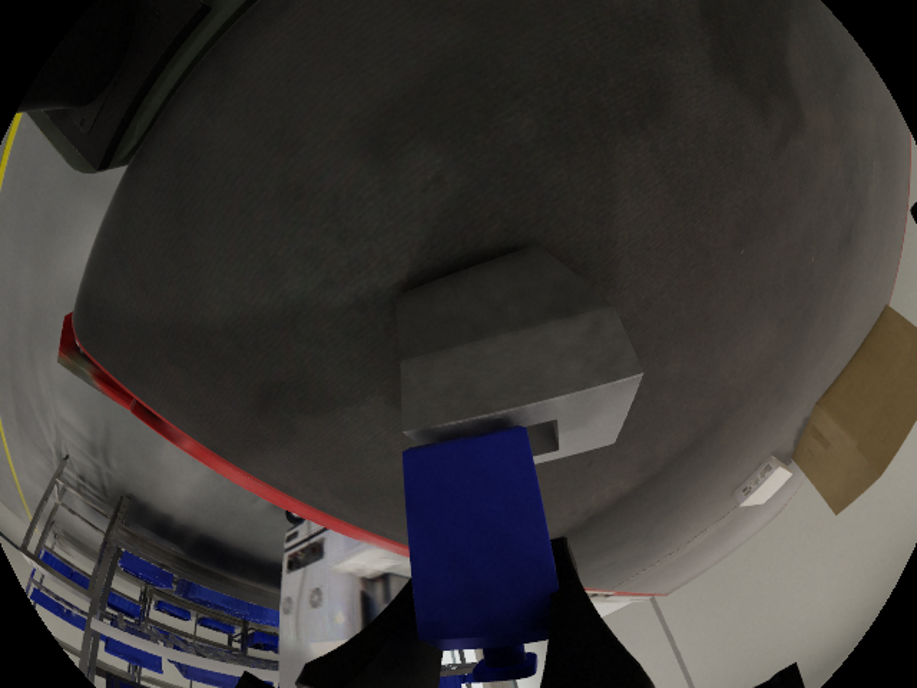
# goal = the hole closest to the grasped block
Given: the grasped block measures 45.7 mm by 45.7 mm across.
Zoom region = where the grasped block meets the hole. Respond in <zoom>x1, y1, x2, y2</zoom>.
<zoom>250, 178, 760, 688</zoom>
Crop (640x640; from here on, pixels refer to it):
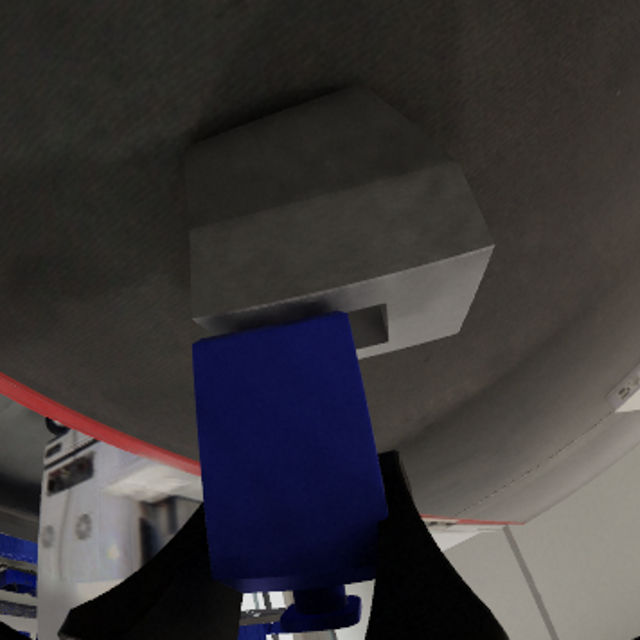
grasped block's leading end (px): (282, 346)
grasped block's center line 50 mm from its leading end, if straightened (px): (303, 498)

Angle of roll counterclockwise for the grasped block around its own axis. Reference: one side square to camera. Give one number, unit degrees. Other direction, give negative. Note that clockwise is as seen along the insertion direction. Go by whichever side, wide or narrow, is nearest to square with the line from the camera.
+9

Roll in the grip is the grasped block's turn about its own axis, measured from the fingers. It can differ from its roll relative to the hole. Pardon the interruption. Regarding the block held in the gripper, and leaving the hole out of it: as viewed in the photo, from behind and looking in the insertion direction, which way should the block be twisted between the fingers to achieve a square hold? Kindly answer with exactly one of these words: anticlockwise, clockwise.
anticlockwise

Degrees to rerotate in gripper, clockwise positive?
-10°

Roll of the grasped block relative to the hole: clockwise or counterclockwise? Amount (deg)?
clockwise, 2°
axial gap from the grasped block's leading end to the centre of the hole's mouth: 5.4 mm

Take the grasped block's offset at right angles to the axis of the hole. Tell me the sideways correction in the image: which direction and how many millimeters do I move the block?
Right, 14.9 mm
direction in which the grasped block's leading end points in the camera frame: [-0.12, -0.79, 0.60]

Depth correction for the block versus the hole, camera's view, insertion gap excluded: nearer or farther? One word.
farther

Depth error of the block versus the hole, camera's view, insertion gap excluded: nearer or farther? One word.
nearer

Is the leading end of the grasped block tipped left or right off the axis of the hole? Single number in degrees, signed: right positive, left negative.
-1
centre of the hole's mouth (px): (325, 339)
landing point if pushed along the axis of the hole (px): (280, 330)
